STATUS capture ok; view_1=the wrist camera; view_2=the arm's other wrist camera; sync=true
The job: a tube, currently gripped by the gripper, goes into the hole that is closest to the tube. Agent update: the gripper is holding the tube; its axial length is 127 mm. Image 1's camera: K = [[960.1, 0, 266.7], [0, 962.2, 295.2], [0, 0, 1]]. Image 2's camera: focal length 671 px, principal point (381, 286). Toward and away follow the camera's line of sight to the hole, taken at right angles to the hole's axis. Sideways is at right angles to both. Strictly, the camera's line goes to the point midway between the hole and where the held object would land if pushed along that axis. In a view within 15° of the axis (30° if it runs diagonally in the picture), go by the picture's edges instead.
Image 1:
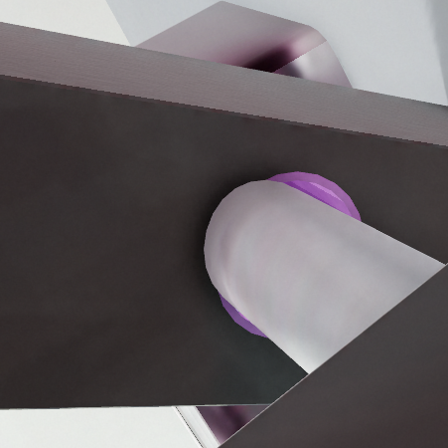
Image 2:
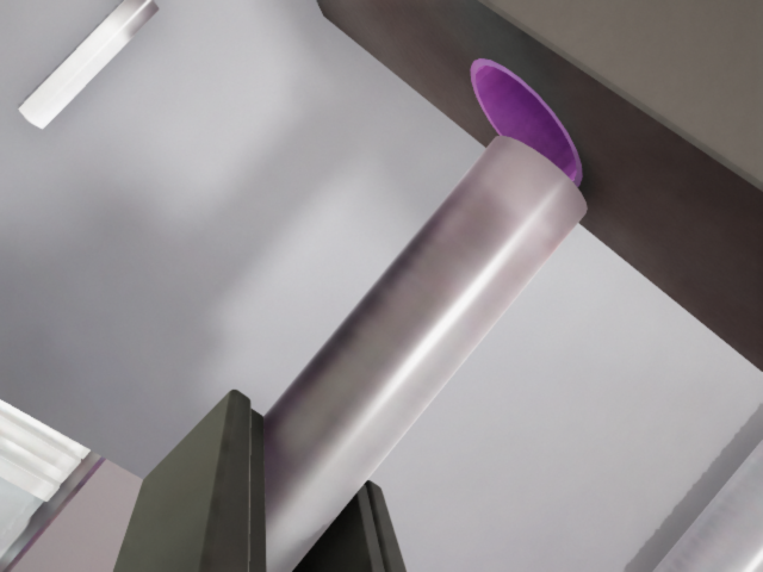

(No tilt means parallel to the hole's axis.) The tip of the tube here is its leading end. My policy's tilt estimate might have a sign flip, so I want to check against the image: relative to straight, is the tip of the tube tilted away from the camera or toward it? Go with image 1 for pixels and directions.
The tip is tilted away from the camera.
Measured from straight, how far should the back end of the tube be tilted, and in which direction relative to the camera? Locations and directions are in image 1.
9°, away from the camera
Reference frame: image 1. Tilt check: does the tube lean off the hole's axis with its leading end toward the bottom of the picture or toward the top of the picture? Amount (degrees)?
down, 1°
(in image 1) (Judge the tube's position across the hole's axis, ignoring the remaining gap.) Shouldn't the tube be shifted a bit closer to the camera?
No
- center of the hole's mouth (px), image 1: (293, 258)
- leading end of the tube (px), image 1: (263, 245)
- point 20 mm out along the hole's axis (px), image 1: (363, 308)
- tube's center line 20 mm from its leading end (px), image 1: (320, 283)
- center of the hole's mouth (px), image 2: (524, 126)
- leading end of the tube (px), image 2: (544, 170)
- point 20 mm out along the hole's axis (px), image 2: (439, 202)
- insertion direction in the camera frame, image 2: [0.74, -0.66, 0.05]
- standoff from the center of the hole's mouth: 2.9 mm
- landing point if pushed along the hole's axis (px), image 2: (556, 159)
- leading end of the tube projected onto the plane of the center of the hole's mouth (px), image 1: (254, 238)
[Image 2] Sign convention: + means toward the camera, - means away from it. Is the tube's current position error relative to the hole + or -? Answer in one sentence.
The error is +.
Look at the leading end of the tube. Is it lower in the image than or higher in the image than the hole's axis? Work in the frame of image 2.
lower
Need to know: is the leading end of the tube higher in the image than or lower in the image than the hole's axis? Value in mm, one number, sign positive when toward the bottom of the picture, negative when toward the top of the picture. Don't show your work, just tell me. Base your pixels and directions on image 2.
8.0
